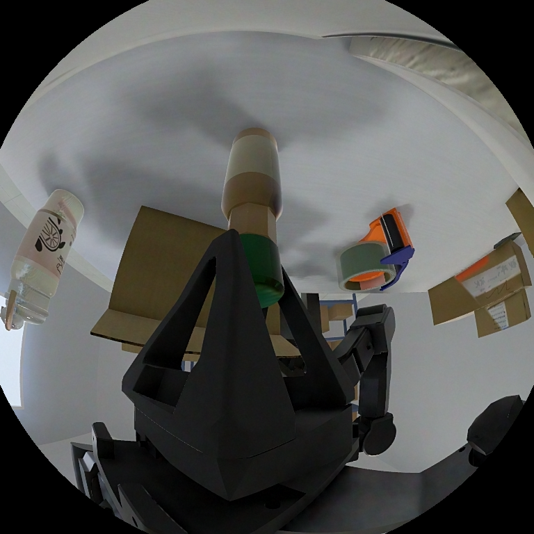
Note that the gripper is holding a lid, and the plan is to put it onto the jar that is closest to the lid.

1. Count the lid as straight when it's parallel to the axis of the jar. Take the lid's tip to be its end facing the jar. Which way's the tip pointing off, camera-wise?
Away from the camera.
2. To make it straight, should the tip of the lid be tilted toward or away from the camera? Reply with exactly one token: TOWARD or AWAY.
TOWARD
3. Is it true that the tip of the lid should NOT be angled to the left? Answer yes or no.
yes
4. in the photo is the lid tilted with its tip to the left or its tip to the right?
left
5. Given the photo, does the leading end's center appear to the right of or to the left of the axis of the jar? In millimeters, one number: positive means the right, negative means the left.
-0.8
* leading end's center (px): [248, 255]
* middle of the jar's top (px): [250, 247]
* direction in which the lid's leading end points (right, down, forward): [-0.07, -0.82, 0.56]
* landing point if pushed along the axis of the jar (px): [248, 247]
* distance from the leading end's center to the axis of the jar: 0.9 mm
